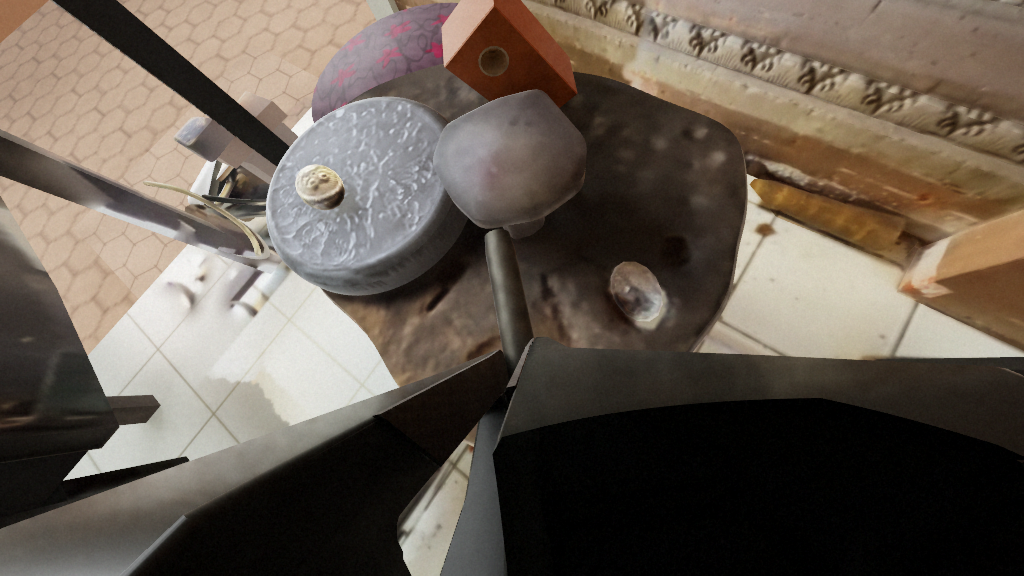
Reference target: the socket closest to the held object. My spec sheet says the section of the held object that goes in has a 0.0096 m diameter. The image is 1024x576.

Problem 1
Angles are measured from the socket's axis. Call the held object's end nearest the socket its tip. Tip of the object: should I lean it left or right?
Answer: Right.
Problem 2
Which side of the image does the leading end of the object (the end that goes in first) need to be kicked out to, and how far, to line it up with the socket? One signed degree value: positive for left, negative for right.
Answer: -5°
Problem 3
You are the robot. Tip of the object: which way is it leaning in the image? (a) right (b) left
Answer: b
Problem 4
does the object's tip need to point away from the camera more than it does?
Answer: no
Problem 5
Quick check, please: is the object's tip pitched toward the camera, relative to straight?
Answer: No
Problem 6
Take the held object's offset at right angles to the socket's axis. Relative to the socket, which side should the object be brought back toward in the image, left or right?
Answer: Right
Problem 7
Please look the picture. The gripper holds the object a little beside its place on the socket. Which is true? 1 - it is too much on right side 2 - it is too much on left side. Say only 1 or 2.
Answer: 2
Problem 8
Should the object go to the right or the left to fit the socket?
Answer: It should go to the right.
